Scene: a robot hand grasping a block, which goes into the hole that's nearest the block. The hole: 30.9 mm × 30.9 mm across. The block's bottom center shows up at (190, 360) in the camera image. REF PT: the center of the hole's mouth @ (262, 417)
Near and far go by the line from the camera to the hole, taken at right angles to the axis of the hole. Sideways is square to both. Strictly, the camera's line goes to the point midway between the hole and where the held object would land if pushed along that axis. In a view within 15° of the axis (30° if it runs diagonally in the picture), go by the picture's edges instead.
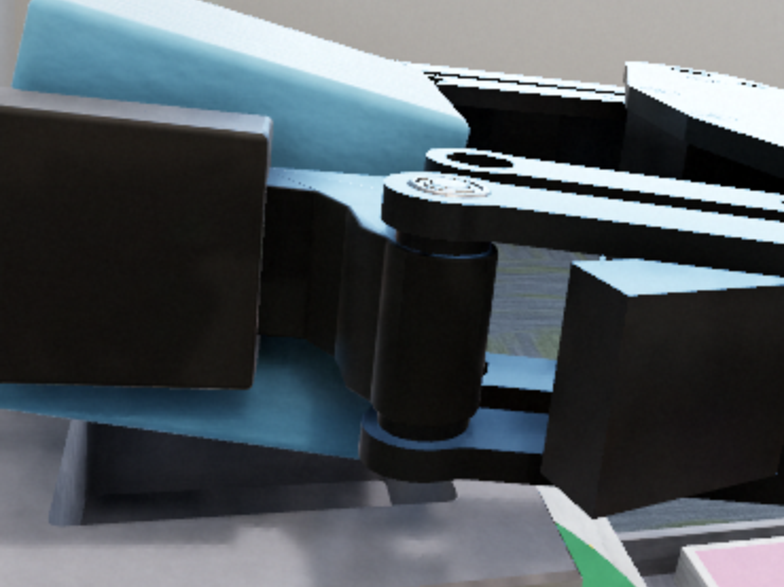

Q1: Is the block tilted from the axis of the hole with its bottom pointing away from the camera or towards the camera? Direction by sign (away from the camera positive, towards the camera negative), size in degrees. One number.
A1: -3

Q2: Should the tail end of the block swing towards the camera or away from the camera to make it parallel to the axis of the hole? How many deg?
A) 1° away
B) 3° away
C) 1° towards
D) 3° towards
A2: D

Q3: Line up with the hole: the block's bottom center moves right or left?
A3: Right

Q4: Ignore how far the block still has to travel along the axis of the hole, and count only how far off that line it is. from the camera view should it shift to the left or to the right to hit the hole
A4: to the right

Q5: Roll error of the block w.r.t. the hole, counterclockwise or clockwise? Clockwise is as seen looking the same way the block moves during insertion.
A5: Clockwise

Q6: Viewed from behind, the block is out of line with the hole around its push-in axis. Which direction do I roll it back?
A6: Counterclockwise

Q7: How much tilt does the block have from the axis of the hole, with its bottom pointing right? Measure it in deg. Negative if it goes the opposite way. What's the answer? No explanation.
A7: -10

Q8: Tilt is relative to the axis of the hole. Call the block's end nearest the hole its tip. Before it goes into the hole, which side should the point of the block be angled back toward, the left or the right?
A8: It should be angled back toward the right.

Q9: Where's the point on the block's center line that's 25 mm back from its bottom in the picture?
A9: (260, 95)

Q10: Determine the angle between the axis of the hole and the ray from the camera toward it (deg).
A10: 60°

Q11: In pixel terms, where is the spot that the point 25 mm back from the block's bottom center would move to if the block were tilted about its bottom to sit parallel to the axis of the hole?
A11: (205, 87)

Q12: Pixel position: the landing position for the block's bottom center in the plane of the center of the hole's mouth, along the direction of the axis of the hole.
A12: (186, 416)
